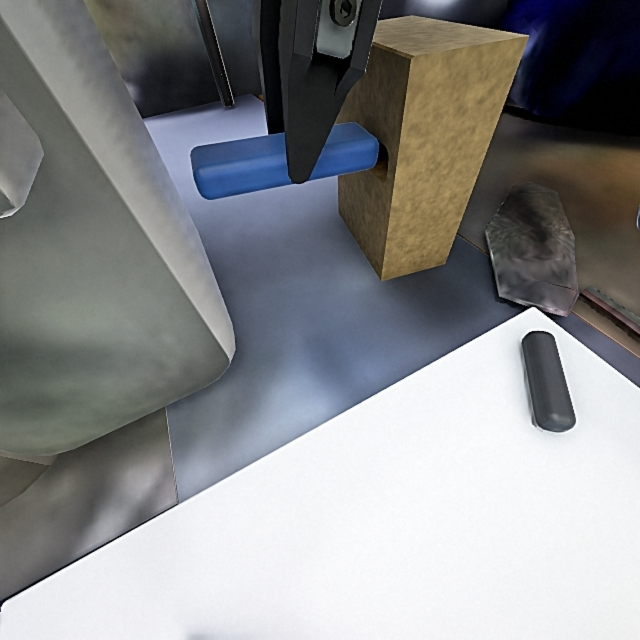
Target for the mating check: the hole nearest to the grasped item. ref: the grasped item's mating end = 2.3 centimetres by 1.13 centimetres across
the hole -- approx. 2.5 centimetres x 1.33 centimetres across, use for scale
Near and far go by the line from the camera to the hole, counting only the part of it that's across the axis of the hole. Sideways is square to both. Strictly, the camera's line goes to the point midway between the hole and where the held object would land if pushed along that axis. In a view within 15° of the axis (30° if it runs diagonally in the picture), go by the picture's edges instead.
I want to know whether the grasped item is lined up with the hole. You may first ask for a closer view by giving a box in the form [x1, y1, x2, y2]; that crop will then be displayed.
[170, 0, 490, 320]
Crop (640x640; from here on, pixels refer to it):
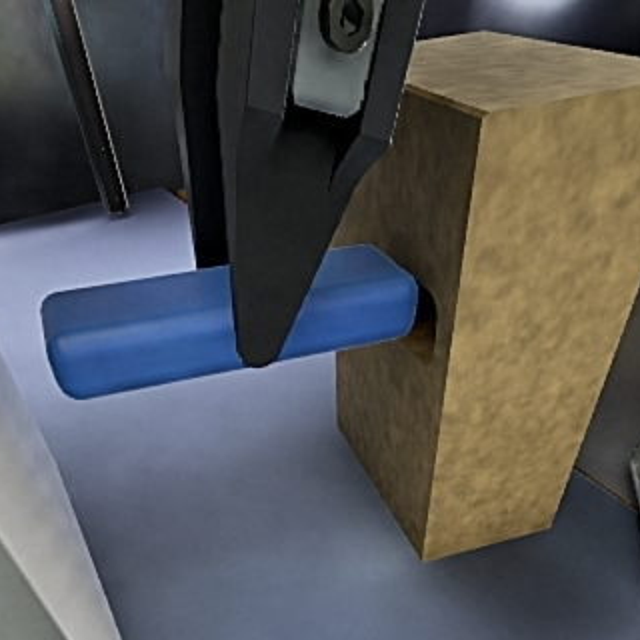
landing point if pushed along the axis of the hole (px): (404, 286)
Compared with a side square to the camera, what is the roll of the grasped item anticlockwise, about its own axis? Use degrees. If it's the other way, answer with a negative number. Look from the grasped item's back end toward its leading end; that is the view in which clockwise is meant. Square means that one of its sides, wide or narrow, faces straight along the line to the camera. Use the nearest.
-22.4
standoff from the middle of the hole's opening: 1.6 mm
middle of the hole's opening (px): (409, 312)
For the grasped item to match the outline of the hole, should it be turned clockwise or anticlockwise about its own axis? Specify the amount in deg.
1.1° anticlockwise
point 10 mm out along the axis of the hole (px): (362, 323)
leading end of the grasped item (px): (397, 287)
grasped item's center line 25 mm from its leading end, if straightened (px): (277, 313)
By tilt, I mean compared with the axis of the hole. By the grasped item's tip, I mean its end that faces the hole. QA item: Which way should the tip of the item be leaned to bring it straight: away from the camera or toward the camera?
The tip should be leaned 5.1° toward the camera.
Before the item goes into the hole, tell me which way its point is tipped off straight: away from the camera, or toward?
Away
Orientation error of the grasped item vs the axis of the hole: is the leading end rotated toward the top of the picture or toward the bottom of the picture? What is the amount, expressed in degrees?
1.6° down
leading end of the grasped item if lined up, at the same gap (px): (401, 314)
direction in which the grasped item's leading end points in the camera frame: [0.94, -0.29, 0.20]
